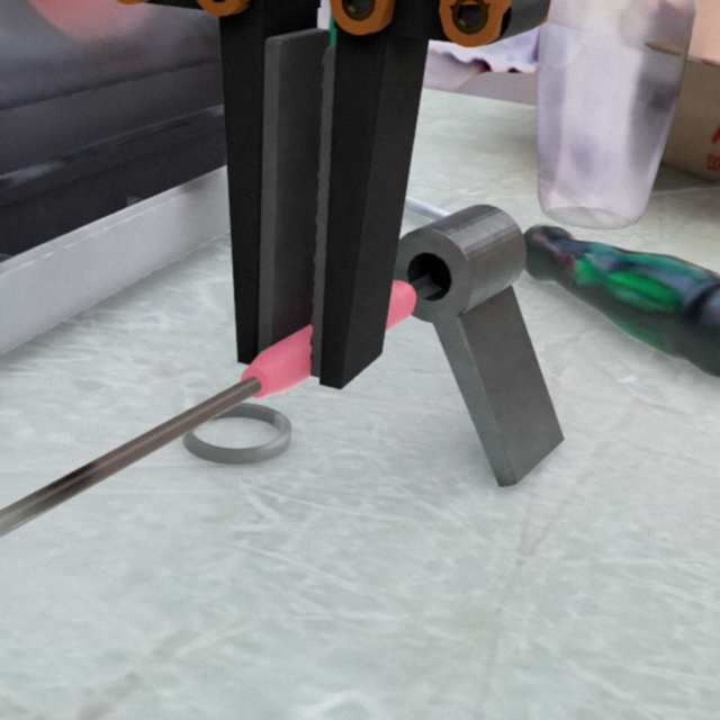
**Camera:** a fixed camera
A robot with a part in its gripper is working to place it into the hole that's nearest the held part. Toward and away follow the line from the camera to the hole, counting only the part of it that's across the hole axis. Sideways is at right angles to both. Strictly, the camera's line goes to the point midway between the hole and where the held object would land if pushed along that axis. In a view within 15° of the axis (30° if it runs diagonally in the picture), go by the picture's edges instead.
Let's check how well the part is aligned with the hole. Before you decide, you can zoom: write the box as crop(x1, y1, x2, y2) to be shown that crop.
crop(360, 230, 480, 350)
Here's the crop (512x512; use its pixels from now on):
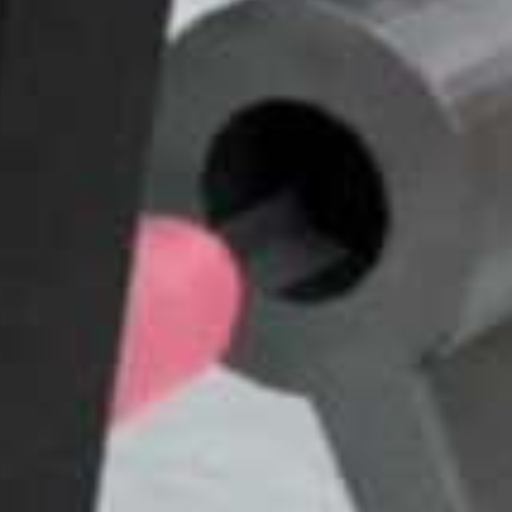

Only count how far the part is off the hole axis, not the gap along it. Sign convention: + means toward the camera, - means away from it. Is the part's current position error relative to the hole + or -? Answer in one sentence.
The error is -.

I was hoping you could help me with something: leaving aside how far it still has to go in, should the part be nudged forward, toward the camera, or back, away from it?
forward

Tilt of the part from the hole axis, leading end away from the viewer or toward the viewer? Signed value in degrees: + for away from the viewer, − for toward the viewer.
7.5

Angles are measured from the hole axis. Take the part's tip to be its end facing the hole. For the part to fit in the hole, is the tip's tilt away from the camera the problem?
Yes
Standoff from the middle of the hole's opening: 1.2 cm
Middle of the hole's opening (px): (293, 202)
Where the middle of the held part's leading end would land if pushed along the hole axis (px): (289, 228)
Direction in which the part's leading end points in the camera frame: [0.44, -0.27, 0.86]
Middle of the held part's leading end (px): (185, 282)
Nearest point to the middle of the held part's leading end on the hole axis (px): (189, 254)
